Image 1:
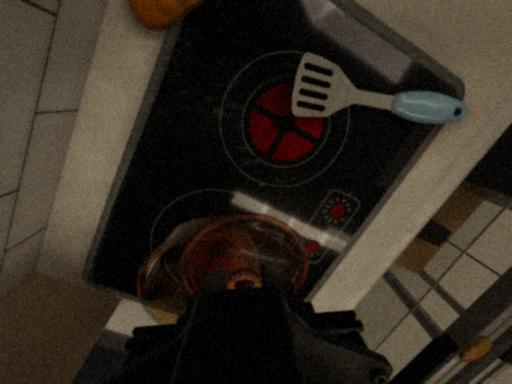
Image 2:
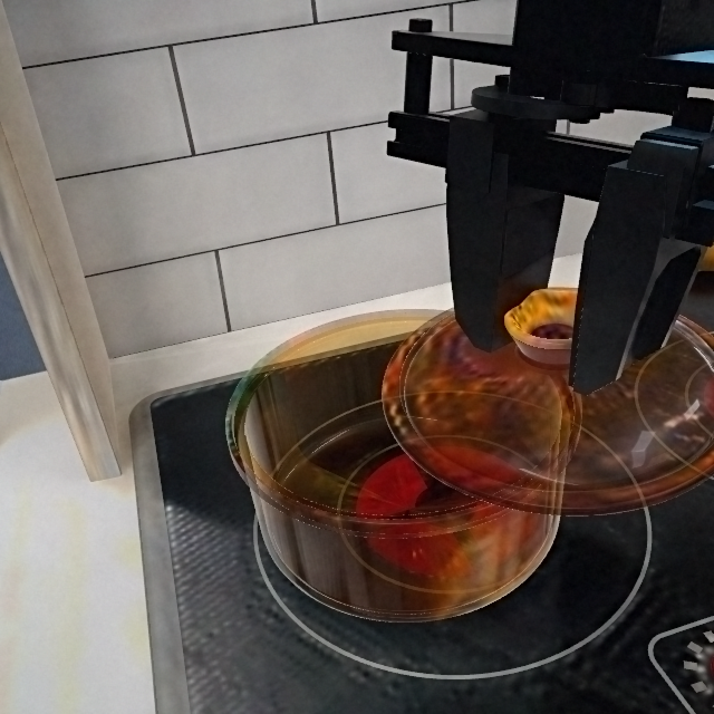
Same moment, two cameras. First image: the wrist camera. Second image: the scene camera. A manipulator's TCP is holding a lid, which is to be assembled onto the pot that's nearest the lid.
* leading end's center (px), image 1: [245, 267]
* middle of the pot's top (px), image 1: [202, 290]
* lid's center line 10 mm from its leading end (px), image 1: [245, 279]
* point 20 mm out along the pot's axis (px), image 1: [197, 314]
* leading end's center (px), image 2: [556, 385]
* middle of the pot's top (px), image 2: [400, 401]
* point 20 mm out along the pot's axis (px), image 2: [395, 334]
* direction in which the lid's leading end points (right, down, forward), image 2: [0.12, 0.81, 0.58]
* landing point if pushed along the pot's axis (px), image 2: [554, 404]
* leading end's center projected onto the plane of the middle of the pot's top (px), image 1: [245, 262]

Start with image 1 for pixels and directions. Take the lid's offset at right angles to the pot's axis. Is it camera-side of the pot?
Yes.

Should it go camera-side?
No.

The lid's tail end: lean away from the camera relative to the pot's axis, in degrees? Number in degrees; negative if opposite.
+3

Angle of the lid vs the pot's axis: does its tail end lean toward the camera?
no

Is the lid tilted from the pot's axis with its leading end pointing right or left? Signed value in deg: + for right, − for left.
-1
